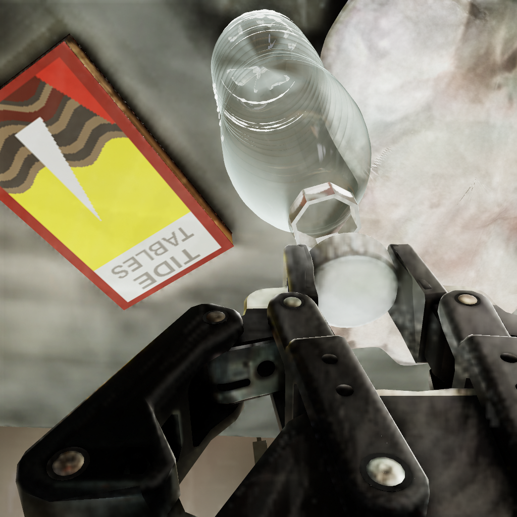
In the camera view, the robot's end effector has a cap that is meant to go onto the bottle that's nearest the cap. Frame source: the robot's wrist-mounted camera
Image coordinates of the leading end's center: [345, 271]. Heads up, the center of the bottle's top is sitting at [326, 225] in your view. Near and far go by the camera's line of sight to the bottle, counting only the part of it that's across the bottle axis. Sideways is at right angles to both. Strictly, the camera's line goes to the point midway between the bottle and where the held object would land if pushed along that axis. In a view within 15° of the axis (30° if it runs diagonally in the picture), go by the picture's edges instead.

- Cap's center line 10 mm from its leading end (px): [351, 289]
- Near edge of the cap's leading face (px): [331, 235]
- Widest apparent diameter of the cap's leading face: 92 px
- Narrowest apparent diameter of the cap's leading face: 73 px
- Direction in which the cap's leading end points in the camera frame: [-0.03, -0.55, 0.84]
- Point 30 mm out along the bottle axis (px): [348, 281]
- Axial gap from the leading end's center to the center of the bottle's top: 16.2 mm
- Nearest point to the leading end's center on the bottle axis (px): [337, 253]
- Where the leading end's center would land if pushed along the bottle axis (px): [334, 242]
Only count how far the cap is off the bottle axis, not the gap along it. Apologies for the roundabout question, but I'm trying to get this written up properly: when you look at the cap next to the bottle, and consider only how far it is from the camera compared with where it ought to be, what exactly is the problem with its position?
It's too far from the camera
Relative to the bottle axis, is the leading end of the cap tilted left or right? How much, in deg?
3° right
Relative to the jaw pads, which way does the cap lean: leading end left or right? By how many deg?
0°
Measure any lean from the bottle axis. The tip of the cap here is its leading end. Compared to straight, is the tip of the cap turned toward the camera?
No
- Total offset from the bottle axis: 8.0 mm
